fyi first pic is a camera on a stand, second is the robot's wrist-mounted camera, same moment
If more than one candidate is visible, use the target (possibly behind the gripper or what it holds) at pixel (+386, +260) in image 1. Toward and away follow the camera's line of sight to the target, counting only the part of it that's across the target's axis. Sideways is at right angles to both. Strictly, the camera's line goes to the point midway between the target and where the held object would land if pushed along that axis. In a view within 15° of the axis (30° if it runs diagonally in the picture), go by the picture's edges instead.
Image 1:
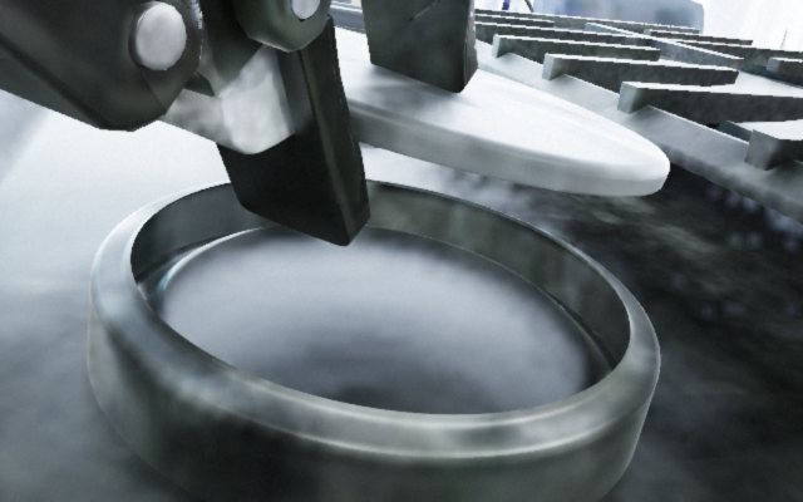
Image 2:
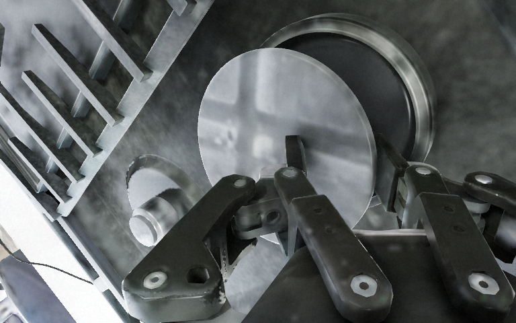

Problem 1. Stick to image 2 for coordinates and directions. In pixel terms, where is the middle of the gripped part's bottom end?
[276, 153]
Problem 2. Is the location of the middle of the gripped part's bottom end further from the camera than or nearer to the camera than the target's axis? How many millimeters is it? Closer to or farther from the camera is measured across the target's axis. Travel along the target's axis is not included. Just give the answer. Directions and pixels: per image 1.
Further, 11 mm
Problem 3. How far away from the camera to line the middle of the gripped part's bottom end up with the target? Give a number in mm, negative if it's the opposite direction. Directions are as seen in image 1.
-11
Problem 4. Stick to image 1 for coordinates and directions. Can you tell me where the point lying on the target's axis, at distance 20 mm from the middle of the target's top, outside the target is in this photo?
[401, 177]
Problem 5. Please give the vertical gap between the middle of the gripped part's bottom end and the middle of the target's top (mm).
35 mm
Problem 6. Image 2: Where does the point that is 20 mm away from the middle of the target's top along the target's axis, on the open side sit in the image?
[304, 139]
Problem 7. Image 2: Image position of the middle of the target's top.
[318, 127]
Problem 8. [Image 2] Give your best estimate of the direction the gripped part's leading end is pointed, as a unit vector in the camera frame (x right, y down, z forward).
[0.59, -0.32, 0.74]
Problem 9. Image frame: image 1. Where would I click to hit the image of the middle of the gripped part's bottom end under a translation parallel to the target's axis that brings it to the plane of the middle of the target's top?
[387, 241]
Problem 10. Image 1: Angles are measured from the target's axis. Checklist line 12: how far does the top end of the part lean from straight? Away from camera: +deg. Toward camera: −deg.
1.6°
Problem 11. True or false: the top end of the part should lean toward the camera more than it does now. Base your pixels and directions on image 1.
True
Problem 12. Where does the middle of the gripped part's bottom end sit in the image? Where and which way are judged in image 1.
[412, 99]
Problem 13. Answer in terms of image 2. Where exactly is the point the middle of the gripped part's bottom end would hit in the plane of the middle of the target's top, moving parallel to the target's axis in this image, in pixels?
[302, 132]
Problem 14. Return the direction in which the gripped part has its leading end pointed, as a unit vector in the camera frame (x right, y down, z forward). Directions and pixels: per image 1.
[-0.27, 0.89, 0.37]
